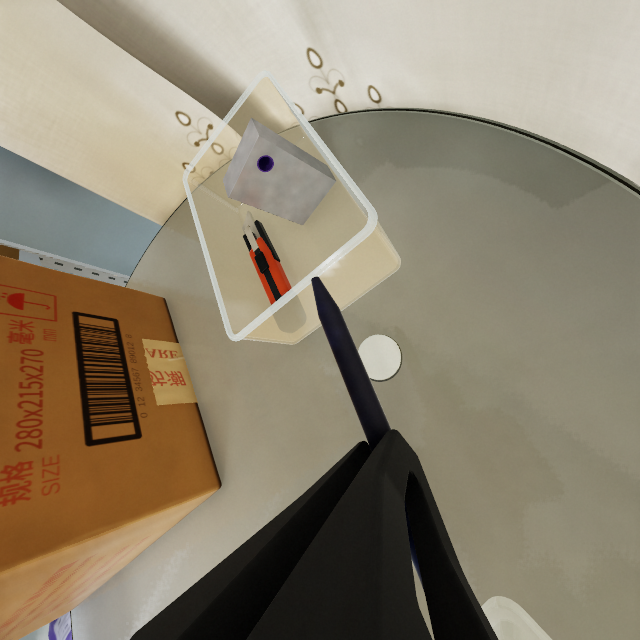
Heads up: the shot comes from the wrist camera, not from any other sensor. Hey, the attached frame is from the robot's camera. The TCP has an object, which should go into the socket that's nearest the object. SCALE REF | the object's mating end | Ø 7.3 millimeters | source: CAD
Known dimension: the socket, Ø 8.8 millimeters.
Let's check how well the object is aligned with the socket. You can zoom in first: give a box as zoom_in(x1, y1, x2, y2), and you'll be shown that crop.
zoom_in(120, 80, 360, 320)
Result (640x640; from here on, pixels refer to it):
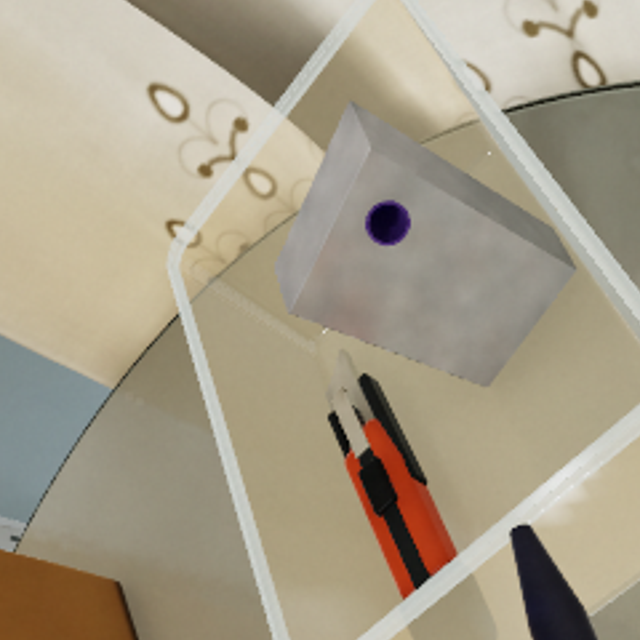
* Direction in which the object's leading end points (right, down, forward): [-0.35, -0.88, 0.34]
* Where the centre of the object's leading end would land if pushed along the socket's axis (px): (384, 214)
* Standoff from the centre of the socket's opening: 90.3 mm
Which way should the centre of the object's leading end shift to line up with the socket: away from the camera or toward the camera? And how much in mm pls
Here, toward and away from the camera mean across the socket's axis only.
Away, 2.3 mm
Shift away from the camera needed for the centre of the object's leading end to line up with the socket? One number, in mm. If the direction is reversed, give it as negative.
2.3
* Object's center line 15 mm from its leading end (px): (548, 599)
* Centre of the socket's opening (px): (388, 223)
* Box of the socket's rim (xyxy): [368, 204, 407, 242]
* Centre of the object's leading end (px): (518, 525)
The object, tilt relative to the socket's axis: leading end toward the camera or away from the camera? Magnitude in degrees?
Toward, 5°
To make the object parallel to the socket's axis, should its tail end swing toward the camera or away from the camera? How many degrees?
Toward, 5°
